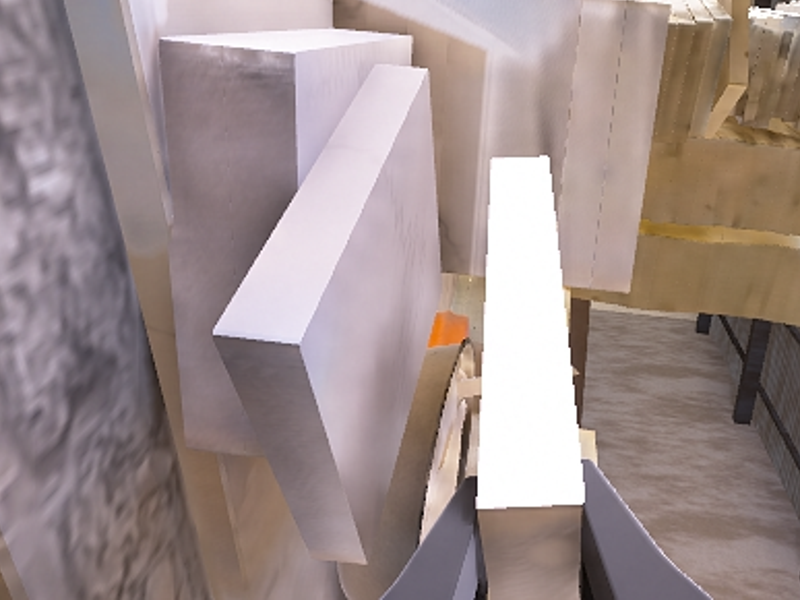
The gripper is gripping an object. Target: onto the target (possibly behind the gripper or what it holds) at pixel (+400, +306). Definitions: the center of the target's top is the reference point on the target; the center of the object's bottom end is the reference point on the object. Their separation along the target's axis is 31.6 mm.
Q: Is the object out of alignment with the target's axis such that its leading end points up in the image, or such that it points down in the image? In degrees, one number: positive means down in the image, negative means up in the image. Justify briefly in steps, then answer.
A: Leading end at (500, 422)
10 mm back along its center line: (541, 420)
If it were straight, that would be at (541, 427)
The difference has a component of 6.5 px up in the image
At about 4.29 px/mm, that's 6.5 / 4.29 = 1.5 mm
Its back end leans asin(1.5 / 10) = 9° that way, so its leading end points down in the image
So: 9
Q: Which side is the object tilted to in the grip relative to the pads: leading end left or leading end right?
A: Left
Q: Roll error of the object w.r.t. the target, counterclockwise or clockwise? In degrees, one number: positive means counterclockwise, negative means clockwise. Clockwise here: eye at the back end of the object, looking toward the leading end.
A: -6
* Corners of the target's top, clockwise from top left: (429, 52), (442, 289), (369, 570), (300, 347)
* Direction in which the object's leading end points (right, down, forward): [-1.00, 0.04, 0.01]
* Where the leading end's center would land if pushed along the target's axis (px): (375, 407)
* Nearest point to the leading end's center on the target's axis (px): (514, 320)
